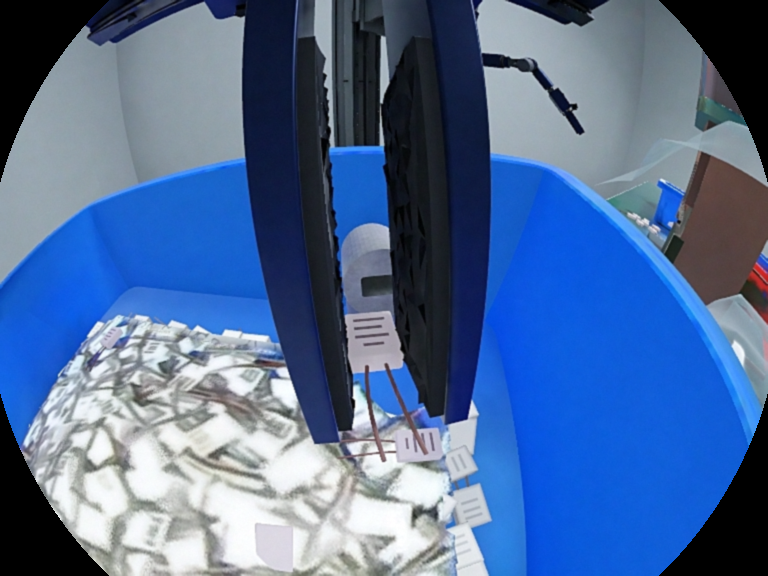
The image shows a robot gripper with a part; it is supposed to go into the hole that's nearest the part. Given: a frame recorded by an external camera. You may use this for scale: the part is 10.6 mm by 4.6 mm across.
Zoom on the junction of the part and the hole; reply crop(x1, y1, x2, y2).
crop(180, 220, 490, 530)
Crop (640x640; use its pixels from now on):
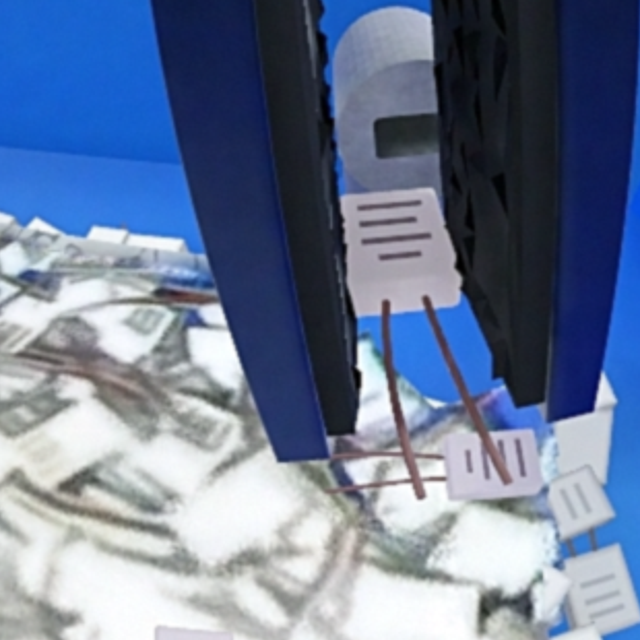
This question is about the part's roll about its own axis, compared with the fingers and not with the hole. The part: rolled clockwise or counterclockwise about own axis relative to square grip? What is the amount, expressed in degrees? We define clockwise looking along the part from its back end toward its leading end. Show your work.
Across its leading end, its midline runs from (339, 210) to (433, 201)
Square in the fingers, that would run from (339, 211) to (433, 200)
So it's rolled about 2° clockwise
=> 2 degrees clockwise
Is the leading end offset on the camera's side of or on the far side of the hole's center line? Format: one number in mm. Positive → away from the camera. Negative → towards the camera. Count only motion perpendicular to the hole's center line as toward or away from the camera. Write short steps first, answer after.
Leading end at (387, 206), hole at (417, 135)
Gap along the axis ≈ 21.0 mm
Pushed straight in, it lands at (371, 123)
Its miss has a component of 23.1 px towards the camera
Scale that way ≈ 6.11 px/mm
Offset = 23.1 / 6.11 = 3.8 mm
=> -3.8
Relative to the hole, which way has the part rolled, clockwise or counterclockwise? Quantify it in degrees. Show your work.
Across its leading end, its midline runs from (339, 210) to (433, 201)
Matched to the hole, that would run from (339, 211) to (433, 200)
So it's rolled about 1° clockwise
=> 1 degree clockwise
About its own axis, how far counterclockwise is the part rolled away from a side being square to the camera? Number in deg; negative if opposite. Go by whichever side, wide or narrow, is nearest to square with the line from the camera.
-7
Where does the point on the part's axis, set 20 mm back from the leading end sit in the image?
(414, 342)
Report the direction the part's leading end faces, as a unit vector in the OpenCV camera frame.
[-0.16, -0.48, 0.86]
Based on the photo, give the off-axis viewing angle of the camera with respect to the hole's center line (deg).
29
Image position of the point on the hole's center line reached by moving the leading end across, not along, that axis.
(445, 218)
